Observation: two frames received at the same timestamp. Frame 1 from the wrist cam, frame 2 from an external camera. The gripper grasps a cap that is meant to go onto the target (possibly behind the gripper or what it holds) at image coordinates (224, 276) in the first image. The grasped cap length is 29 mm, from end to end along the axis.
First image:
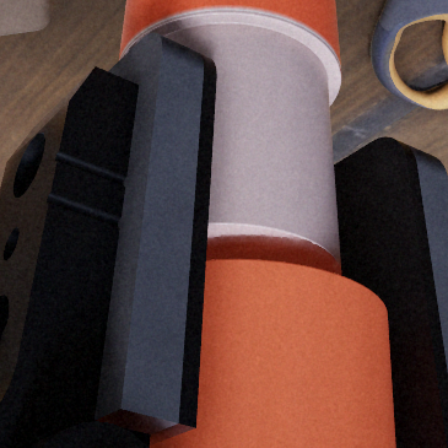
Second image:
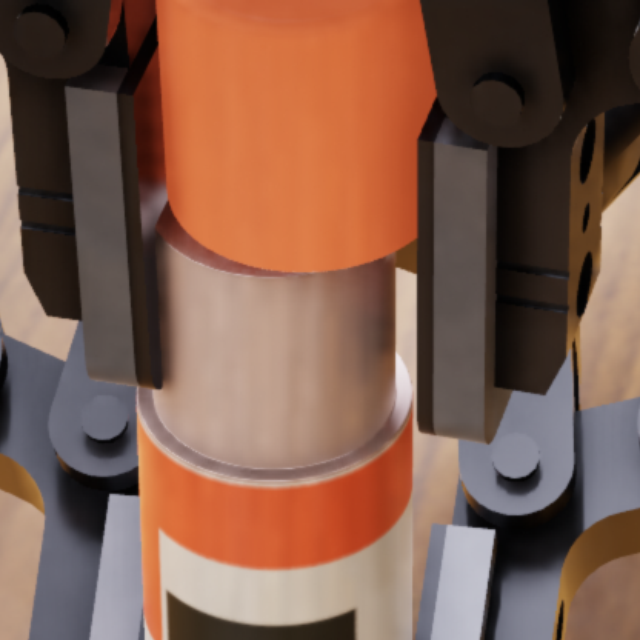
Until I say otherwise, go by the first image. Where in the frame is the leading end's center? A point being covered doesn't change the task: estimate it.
(253, 312)
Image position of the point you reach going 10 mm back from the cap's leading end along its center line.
(249, 419)
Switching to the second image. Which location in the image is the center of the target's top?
(271, 199)
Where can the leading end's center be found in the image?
(308, 182)
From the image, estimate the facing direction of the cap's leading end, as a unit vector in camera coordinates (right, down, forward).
[0.01, 0.75, 0.67]
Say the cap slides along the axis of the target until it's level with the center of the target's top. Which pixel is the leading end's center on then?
(308, 205)
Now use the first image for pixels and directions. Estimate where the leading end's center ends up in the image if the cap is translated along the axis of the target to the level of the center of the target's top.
(253, 285)
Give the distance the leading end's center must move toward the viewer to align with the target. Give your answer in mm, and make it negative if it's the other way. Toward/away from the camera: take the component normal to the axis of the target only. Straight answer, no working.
+2.2
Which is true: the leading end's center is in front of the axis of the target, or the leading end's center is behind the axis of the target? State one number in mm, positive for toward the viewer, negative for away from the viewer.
-2.2
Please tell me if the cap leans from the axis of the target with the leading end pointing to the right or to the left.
right
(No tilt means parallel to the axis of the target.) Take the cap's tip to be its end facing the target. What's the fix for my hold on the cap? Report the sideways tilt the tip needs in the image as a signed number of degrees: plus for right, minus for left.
-2°
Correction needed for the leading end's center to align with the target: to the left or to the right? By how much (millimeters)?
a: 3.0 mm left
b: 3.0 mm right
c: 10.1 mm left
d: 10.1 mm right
a
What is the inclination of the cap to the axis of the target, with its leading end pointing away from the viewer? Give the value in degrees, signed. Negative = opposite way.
-1
